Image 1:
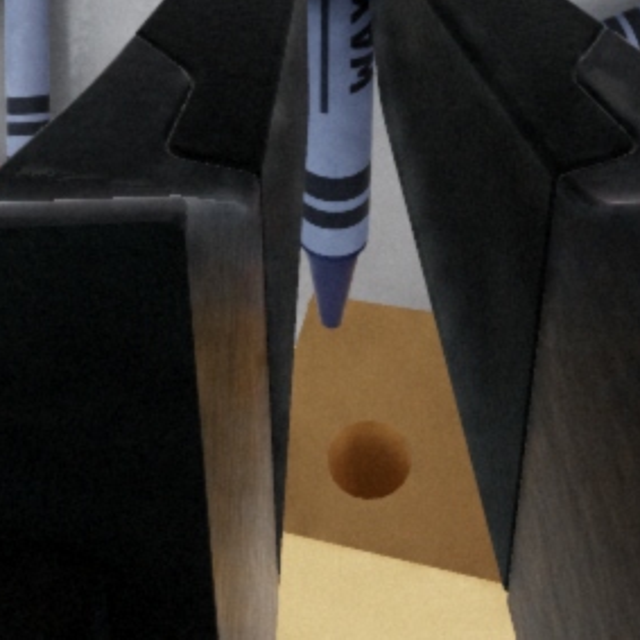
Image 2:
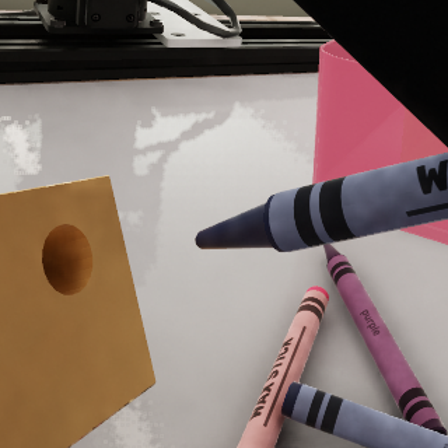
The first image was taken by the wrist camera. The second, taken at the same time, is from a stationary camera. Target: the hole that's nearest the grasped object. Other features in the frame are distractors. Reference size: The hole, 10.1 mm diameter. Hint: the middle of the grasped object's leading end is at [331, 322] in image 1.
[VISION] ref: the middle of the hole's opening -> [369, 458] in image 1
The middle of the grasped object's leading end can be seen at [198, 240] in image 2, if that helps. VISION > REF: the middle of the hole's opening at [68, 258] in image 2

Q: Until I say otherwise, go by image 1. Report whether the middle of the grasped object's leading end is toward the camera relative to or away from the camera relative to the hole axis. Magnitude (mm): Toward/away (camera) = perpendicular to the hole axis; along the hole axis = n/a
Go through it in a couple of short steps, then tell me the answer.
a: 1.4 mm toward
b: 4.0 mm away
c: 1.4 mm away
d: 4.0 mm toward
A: Image 1: leading end at [331, 322], hole at [369, 458]
Image 2: leading end at [198, 240], hole at [68, 258]
Let g be the gap along the axis, d the offset away from image 1's camera, and s the offset to the right in image 1
s ≈ -1.9 mm
In image 1 it looks 14.3 mm out along the axis: 0.58 g + 0.81 d + 0.01 s = 14.3
In image 2 it looks 3.0 mm across the axis (down is positive): 0.92 d + 0.38 s = 3.0
Solving: g = 19.0 mm, d = 4.0 mm
Answer: b
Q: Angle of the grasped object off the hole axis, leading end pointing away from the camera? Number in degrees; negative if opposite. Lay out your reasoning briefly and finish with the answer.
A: Leading end at [331, 322]
30 mm back along its center line: [333, 117]
If it were straight, that would be at [298, 122]
The difference has a component of 1.5 px away from the camera
At about 6.17 px/mm, that's 1.5 / 6.17 = 0.2 mm
Its rear end leans asin(0.2 / 30) = 0° that way
Answer: 0
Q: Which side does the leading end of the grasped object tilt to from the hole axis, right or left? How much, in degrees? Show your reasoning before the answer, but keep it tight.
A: Leading end at [331, 322]
30 mm back along its center line: [333, 117]
If it were straight, that would be at [298, 122]
The difference has a component of 36.2 px right
At about 9.34 px/mm, that's 36.2 / 9.34 = 3.9 mm
Its rear end leans asin(3.9 / 30) = 7° that way, so its leading end points left
Answer: Left, 7°
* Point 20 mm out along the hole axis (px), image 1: [351, 342]
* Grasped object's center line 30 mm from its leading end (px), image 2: [386, 199]
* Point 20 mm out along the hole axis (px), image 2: [188, 222]
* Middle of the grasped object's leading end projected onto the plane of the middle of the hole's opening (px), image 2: [87, 274]
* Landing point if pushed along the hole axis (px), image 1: [349, 431]
